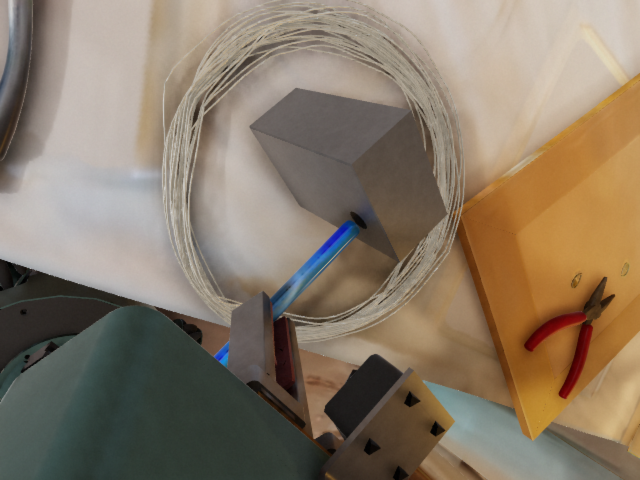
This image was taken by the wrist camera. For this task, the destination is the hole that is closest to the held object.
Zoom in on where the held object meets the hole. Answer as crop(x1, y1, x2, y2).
crop(310, 180, 410, 280)
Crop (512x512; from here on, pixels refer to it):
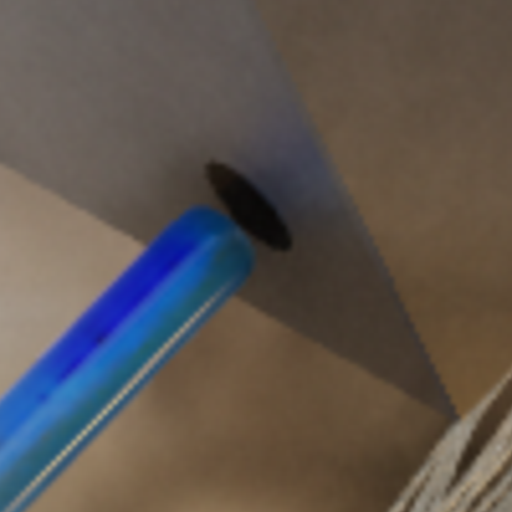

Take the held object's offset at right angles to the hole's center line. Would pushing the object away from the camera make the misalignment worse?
Yes

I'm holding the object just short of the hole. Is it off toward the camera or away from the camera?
It's off away from the camera.
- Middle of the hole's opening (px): (248, 206)
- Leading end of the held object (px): (231, 228)
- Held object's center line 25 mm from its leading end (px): (51, 412)
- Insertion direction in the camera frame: [0.71, -0.67, 0.22]
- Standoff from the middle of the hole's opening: 1 mm
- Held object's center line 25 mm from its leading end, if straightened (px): (45, 406)
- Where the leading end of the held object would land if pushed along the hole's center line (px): (241, 219)
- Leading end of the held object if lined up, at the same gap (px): (238, 216)
